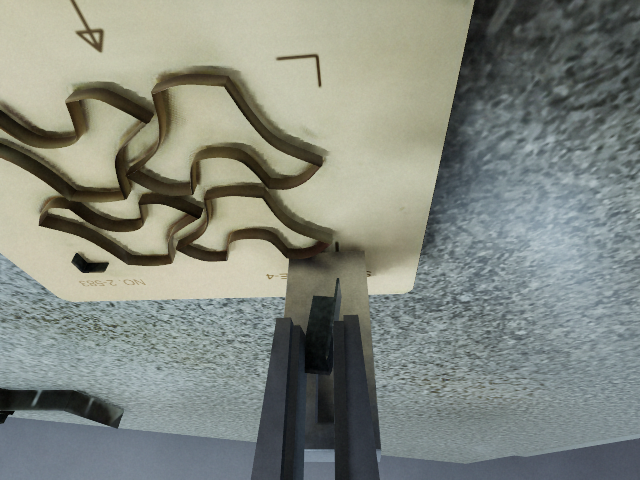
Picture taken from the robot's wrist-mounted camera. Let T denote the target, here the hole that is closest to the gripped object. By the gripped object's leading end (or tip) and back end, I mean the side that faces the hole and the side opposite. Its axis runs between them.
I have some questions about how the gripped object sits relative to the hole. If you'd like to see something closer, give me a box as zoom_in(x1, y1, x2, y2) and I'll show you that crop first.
zoom_in(250, 240, 450, 440)
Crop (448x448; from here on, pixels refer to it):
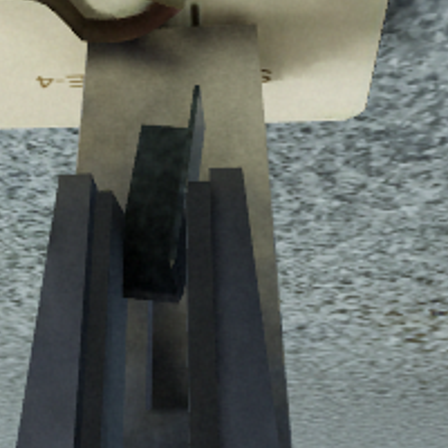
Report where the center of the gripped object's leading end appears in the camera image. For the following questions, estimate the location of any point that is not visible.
(161, 209)
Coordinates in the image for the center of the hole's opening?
(186, 313)
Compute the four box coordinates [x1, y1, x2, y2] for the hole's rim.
[145, 229, 229, 409]
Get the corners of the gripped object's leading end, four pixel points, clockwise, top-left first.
(142, 127), (205, 131), (183, 305), (110, 297)
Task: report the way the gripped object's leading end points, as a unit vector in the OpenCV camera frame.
[0.11, 0.64, 0.76]
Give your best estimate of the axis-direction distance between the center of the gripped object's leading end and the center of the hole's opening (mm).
31.6 mm
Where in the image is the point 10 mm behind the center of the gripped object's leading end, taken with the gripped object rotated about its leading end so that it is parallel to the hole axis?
(152, 174)
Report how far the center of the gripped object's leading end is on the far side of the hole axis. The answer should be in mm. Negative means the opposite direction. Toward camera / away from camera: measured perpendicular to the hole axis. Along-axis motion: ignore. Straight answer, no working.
3.8
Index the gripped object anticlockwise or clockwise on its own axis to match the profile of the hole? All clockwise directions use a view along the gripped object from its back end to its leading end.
anticlockwise
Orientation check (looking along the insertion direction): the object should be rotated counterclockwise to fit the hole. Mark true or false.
True
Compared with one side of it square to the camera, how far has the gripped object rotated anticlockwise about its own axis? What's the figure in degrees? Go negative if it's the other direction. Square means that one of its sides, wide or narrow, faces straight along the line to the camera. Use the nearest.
-22
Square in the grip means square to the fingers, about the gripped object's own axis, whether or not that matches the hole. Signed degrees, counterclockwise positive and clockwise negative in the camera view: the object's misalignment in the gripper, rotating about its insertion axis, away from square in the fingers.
-8°
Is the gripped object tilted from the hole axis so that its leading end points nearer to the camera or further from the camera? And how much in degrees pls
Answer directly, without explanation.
nearer, 1 deg
